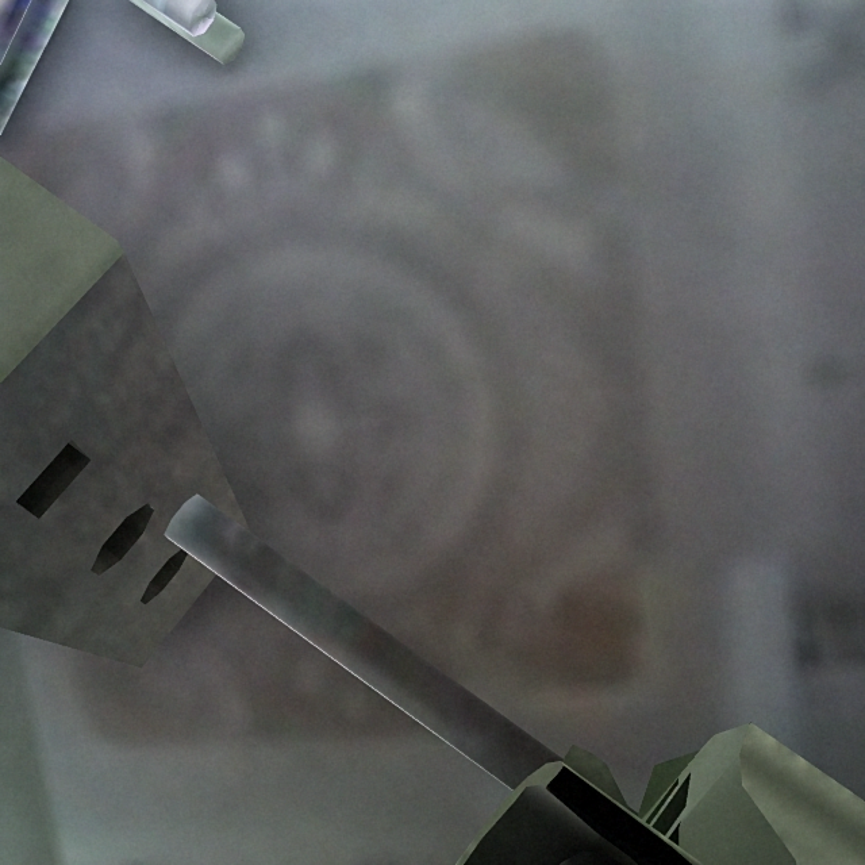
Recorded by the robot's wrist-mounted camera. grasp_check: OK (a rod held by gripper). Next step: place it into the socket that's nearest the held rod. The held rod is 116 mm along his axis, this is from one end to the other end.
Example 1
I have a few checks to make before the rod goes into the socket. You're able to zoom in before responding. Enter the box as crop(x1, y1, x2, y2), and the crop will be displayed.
crop(0, 270, 500, 770)
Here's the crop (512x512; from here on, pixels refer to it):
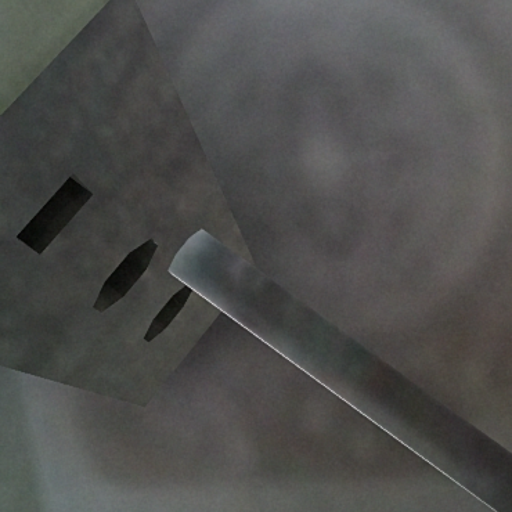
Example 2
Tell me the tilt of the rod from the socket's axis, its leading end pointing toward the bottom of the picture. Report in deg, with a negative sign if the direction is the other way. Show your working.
Leading end at (186, 251)
30 mm back along its center line: (473, 460)
If it were straight, that would be at (471, 464)
The difference has a component of 4.6 px toward the top of the picture
At about 12.38 px/mm, that's 4.6 / 12.38 = 0.4 mm
Its rear end leans asin(0.4 / 30) = 1° that way, so its leading end points toward the bottom of the picture
=> 1
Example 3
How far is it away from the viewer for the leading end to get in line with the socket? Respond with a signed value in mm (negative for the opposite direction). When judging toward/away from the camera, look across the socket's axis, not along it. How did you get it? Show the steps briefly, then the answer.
Leading end at (186, 251), socket at (126, 275)
Gap along the axis ≈ 3.6 mm
Pushed straight in, it lands at (153, 226)
Its miss has a component of 10.0 px toward the viewer
Scale that way ≈ 3.26 px/mm
Offset = 10.0 / 3.26 = 3.1 mm
=> 3.1
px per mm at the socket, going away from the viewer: 3.2
